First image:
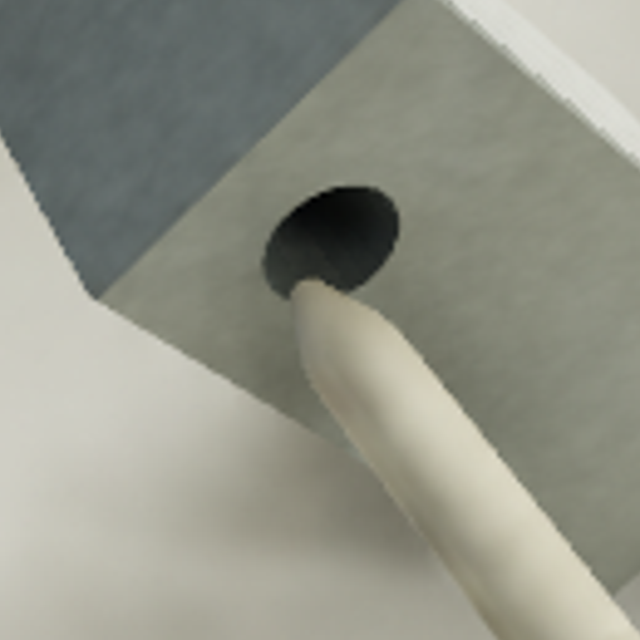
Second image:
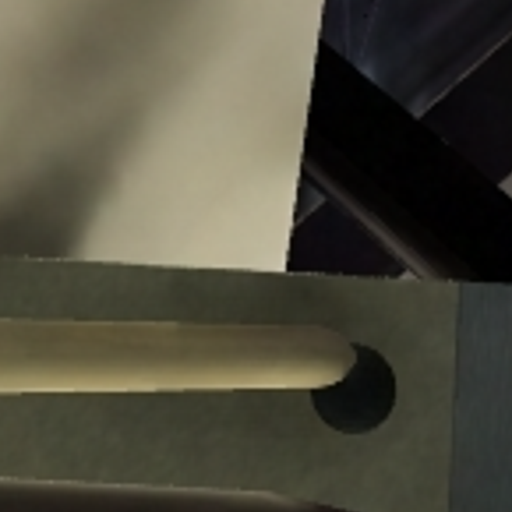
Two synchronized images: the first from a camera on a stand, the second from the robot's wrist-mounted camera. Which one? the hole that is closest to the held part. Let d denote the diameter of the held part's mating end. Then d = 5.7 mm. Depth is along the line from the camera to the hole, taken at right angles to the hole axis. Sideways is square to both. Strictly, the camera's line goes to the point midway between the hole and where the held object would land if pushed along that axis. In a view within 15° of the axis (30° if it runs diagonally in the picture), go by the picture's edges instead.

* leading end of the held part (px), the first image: (304, 291)
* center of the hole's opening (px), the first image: (331, 245)
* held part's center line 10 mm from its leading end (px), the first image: (401, 419)
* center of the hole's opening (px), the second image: (353, 388)
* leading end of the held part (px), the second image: (347, 356)
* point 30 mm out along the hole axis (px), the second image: (233, 393)
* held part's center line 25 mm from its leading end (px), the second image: (213, 356)
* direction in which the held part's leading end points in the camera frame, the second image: [0.59, 0.07, 0.80]
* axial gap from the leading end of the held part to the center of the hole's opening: 1 mm
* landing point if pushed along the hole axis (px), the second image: (349, 356)
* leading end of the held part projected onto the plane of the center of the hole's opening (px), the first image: (299, 284)
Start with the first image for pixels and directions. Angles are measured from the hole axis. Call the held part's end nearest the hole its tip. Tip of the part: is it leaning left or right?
Left.
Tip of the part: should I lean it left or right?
Right.
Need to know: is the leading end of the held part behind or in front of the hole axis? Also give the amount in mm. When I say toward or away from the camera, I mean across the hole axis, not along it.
1 mm behind
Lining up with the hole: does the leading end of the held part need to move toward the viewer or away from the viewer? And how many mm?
1 mm toward
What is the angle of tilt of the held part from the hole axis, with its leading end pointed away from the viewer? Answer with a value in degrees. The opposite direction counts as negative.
-7
